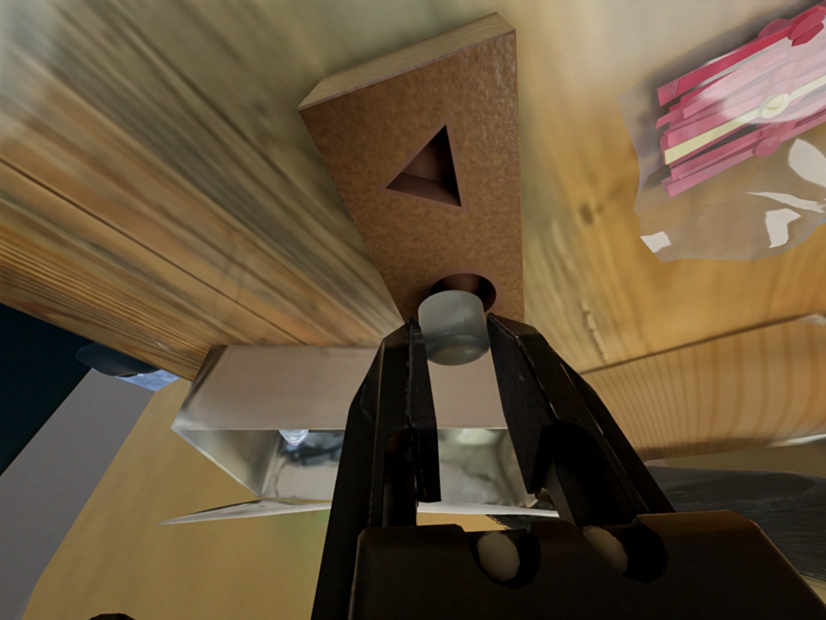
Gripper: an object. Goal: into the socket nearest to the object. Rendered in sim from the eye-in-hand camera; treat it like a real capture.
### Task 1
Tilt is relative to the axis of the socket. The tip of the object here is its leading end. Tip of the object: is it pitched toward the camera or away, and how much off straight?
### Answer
Toward, 8.1°
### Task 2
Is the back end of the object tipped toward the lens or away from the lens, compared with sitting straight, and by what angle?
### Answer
Away from the lens, 8.1°
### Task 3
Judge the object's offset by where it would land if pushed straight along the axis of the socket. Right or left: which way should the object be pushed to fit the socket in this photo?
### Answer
It should be pushed to the right.
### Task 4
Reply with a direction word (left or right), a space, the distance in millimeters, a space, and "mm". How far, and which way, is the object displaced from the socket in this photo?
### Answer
left 4.2 mm
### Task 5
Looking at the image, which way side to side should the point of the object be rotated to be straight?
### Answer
Right
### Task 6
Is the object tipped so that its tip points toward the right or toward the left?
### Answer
Its tip points toward the left.
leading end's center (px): (450, 308)
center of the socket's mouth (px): (461, 298)
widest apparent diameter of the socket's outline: 68 px
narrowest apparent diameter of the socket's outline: 46 px
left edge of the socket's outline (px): (428, 300)
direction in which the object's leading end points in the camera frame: [-0.04, -0.84, 0.55]
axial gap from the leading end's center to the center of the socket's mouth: 4.0 mm
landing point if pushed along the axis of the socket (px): (449, 299)
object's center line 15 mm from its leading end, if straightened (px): (451, 344)
